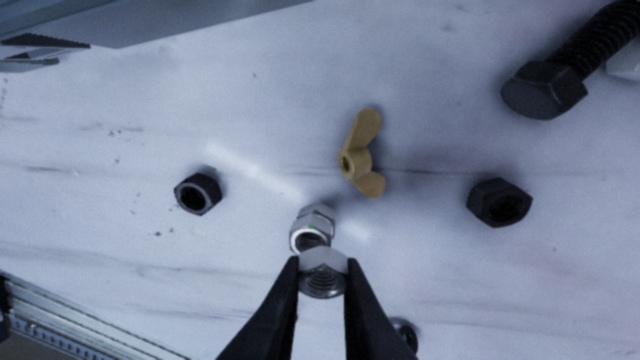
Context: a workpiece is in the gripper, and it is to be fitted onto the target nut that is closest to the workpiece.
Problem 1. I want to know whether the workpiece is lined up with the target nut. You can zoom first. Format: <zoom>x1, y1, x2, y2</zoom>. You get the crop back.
<zoom>250, 190, 400, 340</zoom>
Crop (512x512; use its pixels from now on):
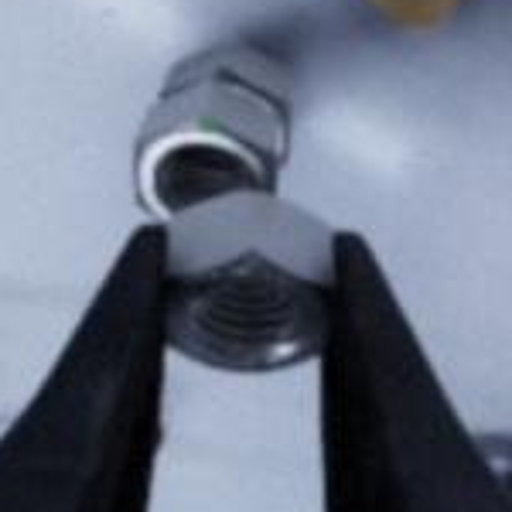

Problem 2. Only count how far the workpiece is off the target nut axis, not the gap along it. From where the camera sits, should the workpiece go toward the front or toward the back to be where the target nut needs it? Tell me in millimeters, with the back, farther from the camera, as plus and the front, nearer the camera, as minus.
+1.6 mm

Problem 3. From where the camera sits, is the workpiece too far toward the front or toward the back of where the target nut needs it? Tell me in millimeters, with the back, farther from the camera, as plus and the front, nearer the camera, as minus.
-1.6 mm

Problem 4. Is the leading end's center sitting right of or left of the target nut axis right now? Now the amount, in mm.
Right, 8.6 mm

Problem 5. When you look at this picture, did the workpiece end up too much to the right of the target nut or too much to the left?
right

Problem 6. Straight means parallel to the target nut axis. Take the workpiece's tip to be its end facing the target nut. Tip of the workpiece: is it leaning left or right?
Left.

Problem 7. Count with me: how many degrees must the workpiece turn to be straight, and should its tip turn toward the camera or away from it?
6 degrees, away from the camera.

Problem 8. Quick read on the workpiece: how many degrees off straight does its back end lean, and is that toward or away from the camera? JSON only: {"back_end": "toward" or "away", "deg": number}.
{"back_end": "away", "deg": 6}

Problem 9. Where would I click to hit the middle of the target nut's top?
(202, 185)

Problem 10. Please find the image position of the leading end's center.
(248, 246)

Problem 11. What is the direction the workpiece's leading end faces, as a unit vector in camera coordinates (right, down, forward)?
[0.03, -0.51, 0.86]

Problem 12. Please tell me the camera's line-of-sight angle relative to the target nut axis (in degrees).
42 degrees

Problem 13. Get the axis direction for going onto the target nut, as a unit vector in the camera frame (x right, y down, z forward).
[0.12, -0.40, 0.91]

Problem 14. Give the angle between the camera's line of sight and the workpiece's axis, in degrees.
52 degrees

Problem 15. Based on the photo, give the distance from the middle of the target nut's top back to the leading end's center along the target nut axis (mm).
12.3 mm

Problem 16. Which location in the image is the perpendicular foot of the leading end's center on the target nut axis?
(188, 242)

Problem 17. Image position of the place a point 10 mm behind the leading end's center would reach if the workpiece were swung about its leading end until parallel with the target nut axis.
(240, 304)

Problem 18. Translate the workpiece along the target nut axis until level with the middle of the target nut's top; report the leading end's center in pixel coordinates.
(256, 188)

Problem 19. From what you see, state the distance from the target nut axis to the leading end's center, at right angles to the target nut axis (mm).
8.8 mm
